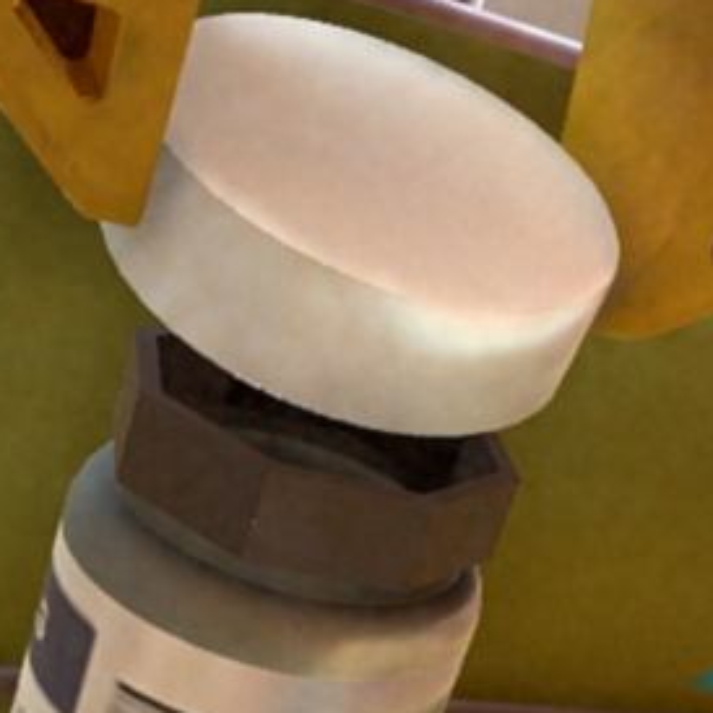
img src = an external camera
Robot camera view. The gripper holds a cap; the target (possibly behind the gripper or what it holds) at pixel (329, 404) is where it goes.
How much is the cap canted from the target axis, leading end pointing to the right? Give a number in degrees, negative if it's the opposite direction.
-4

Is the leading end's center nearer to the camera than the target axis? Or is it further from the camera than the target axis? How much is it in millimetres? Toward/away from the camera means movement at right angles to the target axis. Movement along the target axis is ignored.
5 mm further

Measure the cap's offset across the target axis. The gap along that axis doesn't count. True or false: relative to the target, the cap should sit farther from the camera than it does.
False

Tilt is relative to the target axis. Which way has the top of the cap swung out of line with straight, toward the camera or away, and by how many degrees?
Toward the camera, 14°

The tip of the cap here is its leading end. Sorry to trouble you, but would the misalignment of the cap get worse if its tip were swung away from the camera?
Yes

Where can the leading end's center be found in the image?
(342, 281)

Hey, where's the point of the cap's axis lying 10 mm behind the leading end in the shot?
(391, 158)

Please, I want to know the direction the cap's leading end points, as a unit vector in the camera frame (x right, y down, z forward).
[-0.43, 0.69, 0.58]

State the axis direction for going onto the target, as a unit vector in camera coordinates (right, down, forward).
[-0.36, 0.84, 0.40]

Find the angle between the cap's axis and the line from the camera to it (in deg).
59

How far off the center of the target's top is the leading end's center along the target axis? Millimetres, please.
7 mm

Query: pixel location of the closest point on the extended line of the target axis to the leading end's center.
(359, 312)
